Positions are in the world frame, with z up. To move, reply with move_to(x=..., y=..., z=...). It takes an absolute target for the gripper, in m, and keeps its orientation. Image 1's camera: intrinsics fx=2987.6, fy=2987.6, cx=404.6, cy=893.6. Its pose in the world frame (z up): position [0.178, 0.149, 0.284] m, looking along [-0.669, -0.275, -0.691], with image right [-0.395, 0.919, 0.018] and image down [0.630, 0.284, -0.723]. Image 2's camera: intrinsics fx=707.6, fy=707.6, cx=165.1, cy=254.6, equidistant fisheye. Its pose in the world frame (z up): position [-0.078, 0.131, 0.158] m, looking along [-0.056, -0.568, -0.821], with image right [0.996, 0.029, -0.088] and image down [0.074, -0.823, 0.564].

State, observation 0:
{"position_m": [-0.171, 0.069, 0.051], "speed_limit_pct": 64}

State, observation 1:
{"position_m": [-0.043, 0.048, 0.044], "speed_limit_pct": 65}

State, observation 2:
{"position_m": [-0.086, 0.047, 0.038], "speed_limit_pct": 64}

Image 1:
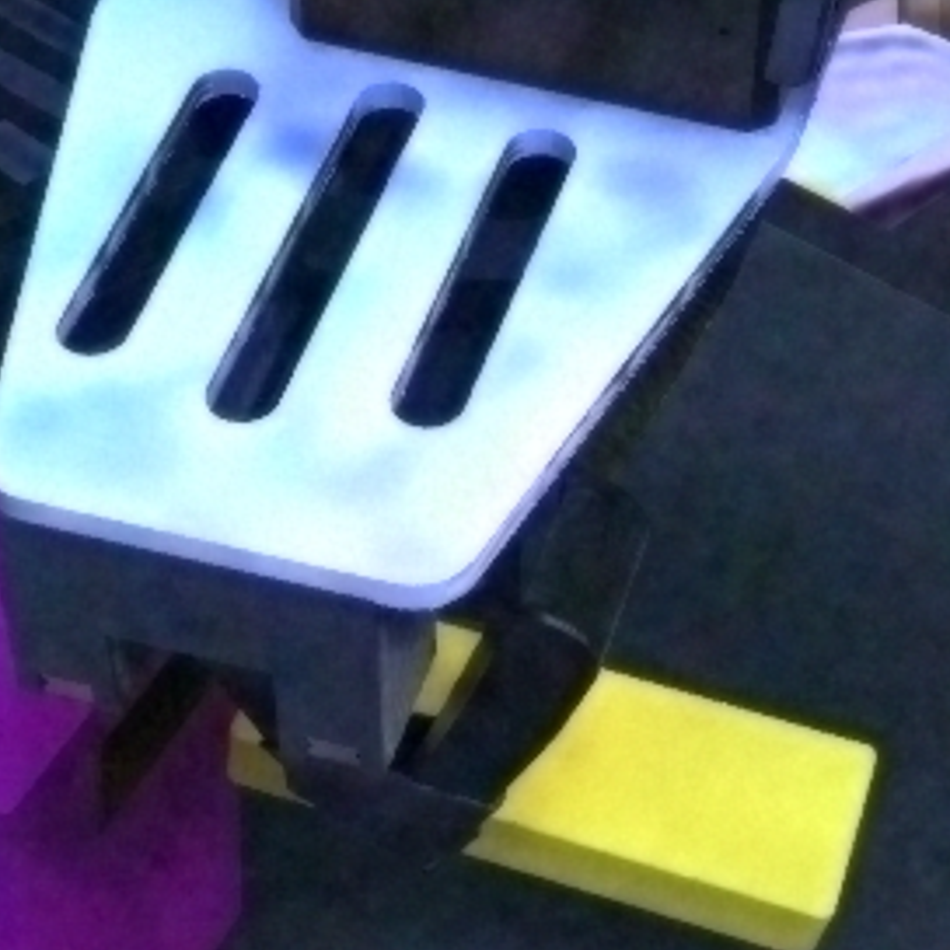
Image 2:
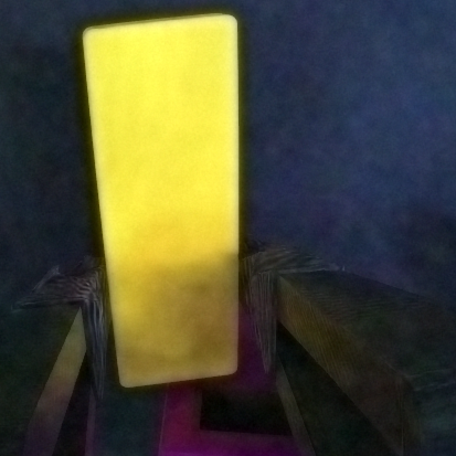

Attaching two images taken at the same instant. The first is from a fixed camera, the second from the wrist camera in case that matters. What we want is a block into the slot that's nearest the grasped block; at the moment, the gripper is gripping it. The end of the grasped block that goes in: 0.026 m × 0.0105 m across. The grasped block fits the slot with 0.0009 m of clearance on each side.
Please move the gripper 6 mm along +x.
move_to(x=-0.080, y=0.047, z=0.038)
